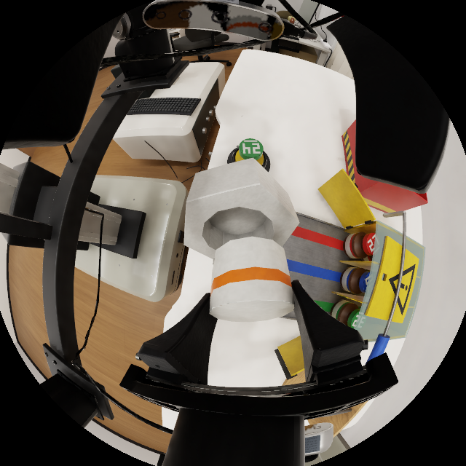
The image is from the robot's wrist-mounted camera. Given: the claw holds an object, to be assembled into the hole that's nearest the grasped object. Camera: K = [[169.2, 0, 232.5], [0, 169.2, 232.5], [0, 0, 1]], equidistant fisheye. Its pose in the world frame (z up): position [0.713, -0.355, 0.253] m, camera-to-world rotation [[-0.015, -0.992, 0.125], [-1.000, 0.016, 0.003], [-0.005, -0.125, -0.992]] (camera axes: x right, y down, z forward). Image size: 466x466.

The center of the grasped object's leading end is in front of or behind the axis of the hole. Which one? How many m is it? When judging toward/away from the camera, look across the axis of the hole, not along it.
0.0121 m behind
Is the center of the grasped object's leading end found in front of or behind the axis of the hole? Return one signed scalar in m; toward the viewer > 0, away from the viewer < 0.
-0.0121
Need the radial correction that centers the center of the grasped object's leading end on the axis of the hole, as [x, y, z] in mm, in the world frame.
[6.4, 9.1, 9.5]
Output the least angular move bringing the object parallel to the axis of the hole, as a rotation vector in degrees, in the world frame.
[0, -1, 0]
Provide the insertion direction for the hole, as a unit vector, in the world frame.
[0.83, 0.00, -0.56]
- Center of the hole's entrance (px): (238, 235)
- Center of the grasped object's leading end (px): (249, 259)
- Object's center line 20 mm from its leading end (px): (250, 280)
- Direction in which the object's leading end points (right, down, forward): [0.00, -0.75, 0.67]
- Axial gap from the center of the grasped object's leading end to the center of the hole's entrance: 0.0191 m
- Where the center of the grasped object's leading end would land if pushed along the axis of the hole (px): (247, 242)
